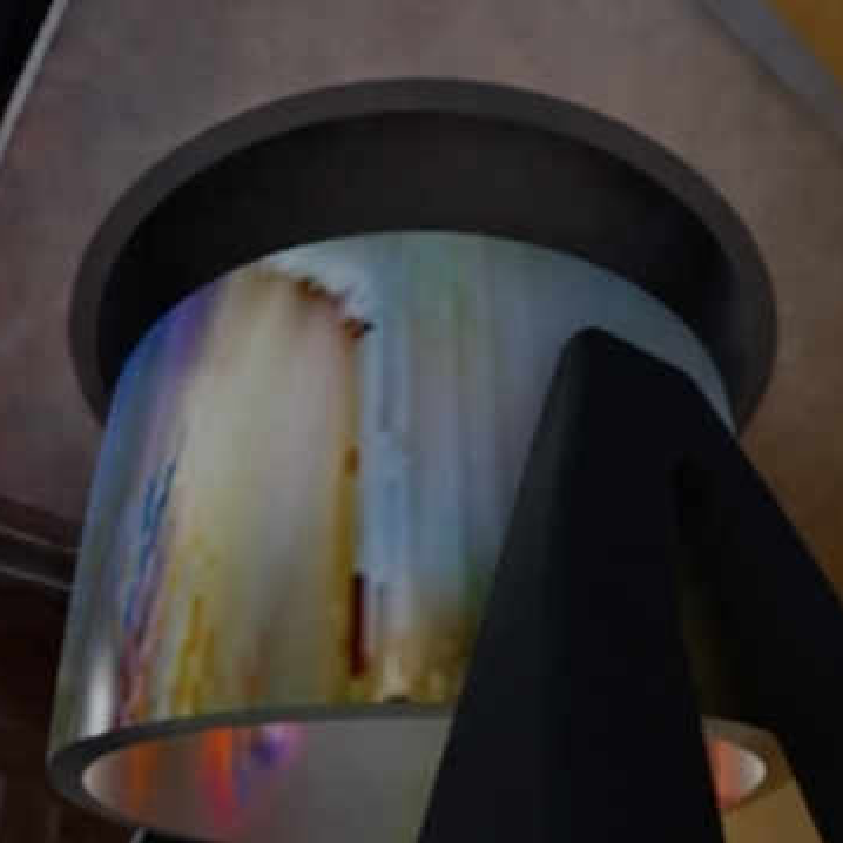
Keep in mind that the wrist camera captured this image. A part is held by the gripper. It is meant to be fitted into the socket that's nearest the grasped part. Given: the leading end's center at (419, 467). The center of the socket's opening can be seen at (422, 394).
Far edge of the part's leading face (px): (418, 597)
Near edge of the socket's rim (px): (428, 109)
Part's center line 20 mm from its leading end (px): (420, 600)
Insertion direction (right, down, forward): [-0.01, -0.86, 0.52]
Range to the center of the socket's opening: 11.1 cm
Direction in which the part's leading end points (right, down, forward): [-0.03, -0.87, 0.50]
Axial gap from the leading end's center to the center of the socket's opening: 3.7 mm
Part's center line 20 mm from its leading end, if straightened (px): (418, 598)
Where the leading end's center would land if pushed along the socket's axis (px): (419, 445)
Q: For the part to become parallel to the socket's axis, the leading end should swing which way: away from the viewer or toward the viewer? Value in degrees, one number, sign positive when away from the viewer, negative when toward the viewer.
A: 1
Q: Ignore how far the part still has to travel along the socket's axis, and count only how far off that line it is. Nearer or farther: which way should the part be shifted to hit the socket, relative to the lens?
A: Nearer
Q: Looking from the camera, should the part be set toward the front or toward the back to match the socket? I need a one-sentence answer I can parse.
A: It should be set toward the front.
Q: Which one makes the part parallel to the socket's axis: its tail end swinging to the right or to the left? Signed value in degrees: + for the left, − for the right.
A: 1
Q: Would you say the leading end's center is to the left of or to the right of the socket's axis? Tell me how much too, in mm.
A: Left, 0.2 mm
